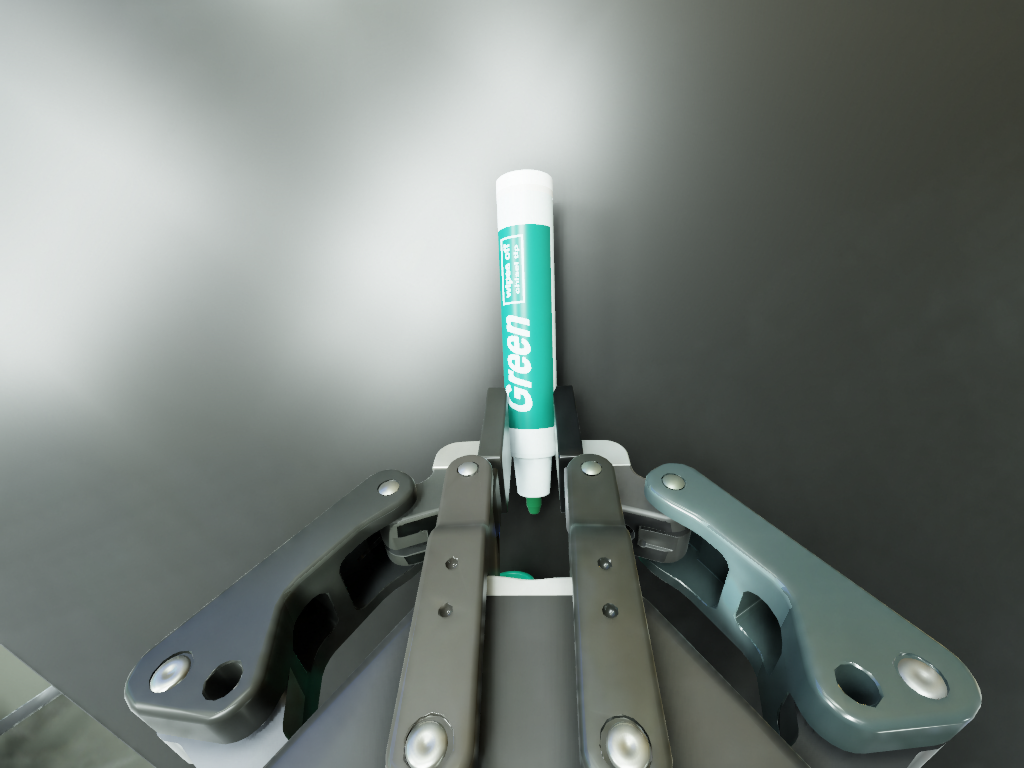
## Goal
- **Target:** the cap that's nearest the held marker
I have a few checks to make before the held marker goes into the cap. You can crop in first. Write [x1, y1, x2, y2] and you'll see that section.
[390, 380, 640, 630]
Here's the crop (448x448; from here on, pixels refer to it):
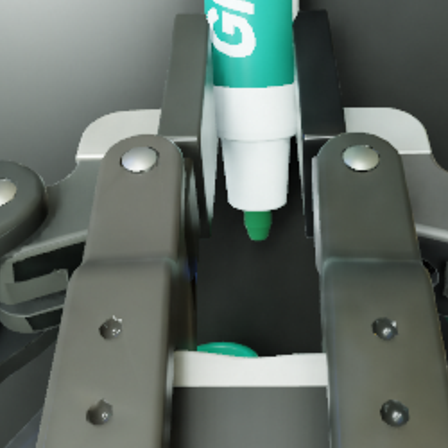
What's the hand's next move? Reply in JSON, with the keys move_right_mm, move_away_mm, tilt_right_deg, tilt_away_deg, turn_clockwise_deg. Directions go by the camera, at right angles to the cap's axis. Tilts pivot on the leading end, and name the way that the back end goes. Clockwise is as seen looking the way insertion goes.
{"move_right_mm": -9.1, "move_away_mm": 2.6, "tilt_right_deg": -1, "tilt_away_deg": 1, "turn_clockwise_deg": 0}
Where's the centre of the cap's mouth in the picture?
(217, 360)
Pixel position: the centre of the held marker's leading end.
(258, 238)
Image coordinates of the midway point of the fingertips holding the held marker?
(253, 53)
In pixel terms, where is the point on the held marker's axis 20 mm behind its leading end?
(255, 135)
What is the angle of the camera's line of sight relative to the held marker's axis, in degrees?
70°
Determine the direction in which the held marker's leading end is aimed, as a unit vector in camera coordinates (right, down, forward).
[0.03, 1.00, 0.06]
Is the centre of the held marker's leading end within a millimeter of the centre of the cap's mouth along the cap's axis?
No
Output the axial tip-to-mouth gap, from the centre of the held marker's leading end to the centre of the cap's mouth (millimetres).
24.9 mm
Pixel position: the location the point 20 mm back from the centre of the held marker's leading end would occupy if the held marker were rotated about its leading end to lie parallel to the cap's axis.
(253, 135)
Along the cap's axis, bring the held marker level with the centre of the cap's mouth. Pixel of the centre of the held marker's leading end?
(264, 365)
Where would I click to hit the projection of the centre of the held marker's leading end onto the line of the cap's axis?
(211, 236)
